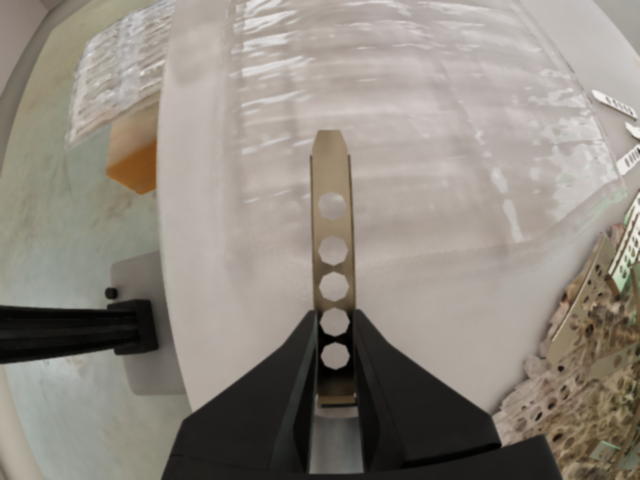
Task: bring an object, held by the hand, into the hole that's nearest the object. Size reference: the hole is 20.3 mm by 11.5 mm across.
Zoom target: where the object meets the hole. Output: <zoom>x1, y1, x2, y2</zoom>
<zoom>210, 260, 430, 480</zoom>
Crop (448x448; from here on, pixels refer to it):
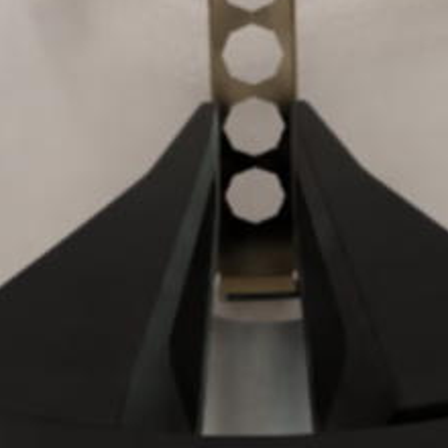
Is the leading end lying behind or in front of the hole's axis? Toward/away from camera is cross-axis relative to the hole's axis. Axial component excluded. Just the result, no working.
In front
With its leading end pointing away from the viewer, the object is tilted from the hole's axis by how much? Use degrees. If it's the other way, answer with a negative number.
8
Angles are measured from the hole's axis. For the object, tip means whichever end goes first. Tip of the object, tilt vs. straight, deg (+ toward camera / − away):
-8°
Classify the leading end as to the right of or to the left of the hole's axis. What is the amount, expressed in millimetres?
Left, 2.9 mm
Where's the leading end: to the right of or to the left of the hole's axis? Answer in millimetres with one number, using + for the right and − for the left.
-2.9
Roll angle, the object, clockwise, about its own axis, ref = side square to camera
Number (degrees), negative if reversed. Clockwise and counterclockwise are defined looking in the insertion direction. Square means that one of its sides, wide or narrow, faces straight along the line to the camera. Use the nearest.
-1
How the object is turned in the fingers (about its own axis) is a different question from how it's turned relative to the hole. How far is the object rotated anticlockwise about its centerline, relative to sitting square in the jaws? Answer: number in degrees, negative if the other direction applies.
1
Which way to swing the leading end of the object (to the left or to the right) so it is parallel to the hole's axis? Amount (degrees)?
Right, 1°
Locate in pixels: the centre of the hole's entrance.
[270, 289]
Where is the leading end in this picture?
[257, 284]
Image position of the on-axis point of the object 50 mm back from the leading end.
[253, 51]
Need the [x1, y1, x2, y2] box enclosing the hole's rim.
[223, 278, 320, 300]
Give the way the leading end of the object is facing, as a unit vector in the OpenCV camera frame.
[0.03, 1.00, -0.07]
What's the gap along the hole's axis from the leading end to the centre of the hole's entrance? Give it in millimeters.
3.1 mm
